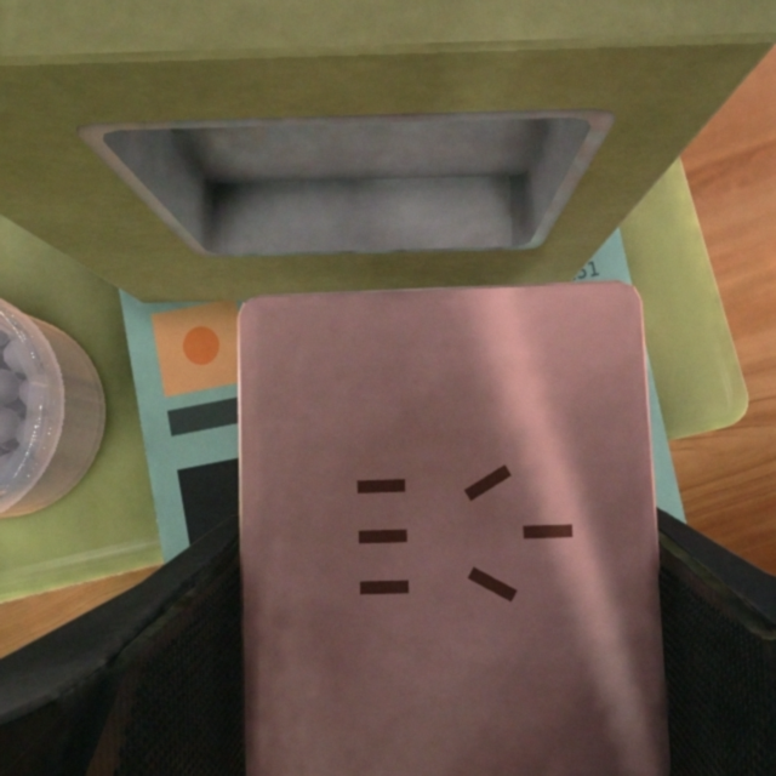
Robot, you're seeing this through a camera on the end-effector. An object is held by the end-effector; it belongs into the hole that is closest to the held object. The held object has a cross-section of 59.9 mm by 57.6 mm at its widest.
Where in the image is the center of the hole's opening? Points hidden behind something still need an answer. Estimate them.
(358, 201)
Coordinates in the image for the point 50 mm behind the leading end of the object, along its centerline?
(445, 606)
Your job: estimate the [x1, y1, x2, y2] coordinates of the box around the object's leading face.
[237, 275, 640, 350]
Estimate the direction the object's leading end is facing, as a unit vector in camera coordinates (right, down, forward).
[-0.03, -0.99, 0.11]
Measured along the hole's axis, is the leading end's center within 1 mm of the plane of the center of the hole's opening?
no
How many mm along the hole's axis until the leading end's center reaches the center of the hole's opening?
17.6 mm
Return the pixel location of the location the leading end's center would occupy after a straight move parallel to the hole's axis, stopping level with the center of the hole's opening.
(432, 224)
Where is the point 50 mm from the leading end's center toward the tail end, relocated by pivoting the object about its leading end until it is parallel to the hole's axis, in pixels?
(441, 606)
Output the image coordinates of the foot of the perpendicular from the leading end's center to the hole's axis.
(359, 306)
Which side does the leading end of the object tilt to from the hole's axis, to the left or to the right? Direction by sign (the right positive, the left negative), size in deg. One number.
-1
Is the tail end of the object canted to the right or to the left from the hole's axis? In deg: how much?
right, 1°
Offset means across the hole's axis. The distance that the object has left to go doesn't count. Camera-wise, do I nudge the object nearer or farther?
nearer
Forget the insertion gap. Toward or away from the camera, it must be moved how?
Toward the camera
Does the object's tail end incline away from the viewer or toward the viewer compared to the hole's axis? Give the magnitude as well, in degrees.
toward, 1°
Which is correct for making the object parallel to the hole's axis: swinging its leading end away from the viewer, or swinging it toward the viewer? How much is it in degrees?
toward, 1°
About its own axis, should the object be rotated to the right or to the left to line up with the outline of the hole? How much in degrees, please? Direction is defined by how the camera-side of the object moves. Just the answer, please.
right, 1°
